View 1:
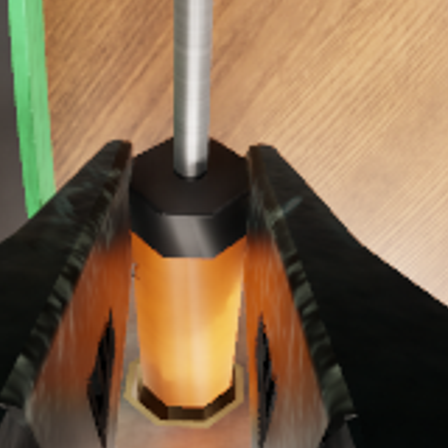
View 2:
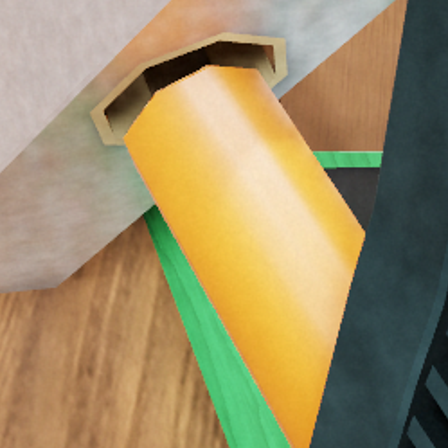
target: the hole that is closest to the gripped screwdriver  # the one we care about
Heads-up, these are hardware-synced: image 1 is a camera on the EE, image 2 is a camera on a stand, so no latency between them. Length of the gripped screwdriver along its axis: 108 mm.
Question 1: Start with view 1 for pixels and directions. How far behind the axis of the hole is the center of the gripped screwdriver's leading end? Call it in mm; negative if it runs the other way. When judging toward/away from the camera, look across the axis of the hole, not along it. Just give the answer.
+0.9

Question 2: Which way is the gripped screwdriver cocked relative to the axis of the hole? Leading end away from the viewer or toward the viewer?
Away

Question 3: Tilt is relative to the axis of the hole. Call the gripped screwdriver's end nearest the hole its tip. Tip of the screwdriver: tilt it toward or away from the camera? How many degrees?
Toward, 10.7°

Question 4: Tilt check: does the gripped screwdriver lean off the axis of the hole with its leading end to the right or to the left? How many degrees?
Left, 0.1°
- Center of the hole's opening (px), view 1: (184, 382)
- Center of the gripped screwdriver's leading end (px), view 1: (186, 373)
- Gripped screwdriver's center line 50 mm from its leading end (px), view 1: (189, 216)
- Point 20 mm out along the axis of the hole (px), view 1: (185, 319)
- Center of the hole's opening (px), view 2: (192, 93)
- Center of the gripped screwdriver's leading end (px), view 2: (192, 113)
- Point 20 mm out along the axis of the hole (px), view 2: (252, 238)
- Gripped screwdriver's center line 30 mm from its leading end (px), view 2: (314, 315)
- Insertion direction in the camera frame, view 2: [-0.36, -0.85, 0.39]
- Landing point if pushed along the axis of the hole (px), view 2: (185, 96)
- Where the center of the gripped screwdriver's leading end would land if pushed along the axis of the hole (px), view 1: (186, 379)

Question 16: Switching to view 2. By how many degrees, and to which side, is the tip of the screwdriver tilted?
7.7° to the left

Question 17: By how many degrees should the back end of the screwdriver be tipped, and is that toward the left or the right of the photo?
7.7°, toward the left.
